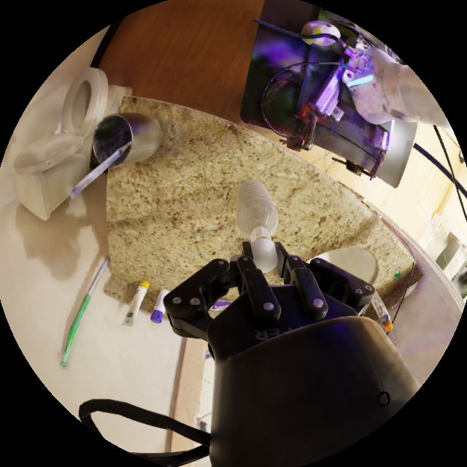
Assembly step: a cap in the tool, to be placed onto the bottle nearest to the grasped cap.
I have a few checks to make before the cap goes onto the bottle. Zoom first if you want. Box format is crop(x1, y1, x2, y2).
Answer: crop(210, 200, 310, 300)
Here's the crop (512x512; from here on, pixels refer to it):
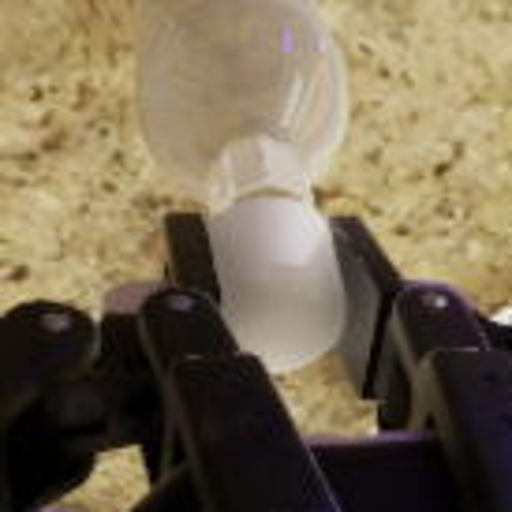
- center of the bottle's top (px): (266, 224)
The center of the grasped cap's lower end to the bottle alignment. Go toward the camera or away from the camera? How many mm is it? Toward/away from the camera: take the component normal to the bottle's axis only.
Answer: 4.6 mm away
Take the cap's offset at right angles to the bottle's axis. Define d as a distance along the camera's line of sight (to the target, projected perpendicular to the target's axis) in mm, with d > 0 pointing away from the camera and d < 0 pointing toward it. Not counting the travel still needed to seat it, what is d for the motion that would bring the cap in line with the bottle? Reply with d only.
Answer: 4.6
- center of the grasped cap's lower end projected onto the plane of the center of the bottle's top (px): (255, 208)
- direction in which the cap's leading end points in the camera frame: [-0.01, -0.64, 0.76]
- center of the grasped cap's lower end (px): (262, 249)
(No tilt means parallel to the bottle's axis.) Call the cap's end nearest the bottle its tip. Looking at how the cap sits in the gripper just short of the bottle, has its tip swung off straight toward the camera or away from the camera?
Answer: Its tip has swung 7° toward the camera.
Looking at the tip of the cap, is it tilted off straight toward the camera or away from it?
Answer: Toward
